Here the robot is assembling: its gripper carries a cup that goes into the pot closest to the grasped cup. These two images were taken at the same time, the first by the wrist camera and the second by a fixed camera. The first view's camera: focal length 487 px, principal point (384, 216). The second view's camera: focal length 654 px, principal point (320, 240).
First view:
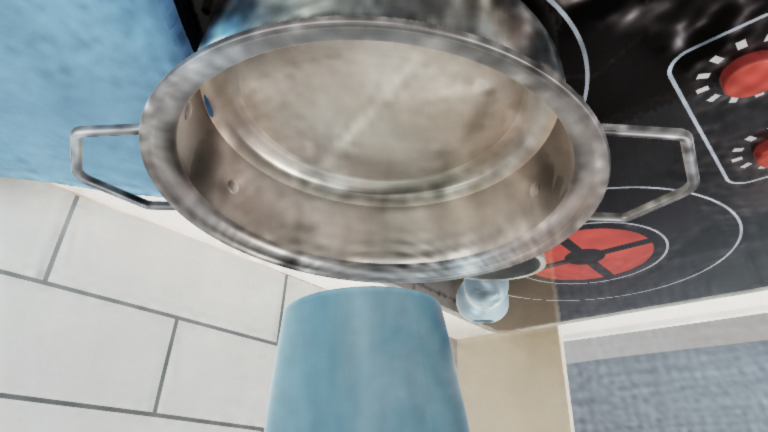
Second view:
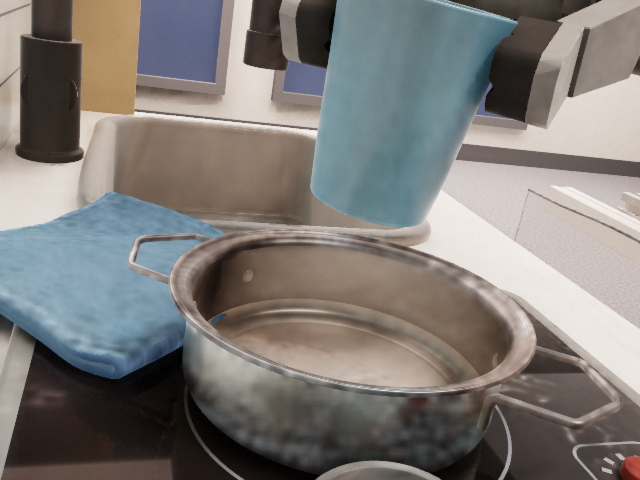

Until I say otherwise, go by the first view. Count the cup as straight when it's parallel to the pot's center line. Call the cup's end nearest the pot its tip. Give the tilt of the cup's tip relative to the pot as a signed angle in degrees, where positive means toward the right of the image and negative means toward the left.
-6.1°

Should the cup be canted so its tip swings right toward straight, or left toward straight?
Right

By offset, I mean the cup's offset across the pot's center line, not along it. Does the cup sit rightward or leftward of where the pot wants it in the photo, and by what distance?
Rightward, 0.9 mm

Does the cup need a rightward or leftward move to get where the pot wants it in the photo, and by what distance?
Leftward, 0.9 mm

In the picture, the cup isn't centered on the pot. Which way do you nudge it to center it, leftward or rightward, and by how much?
Leftward, 0.9 mm
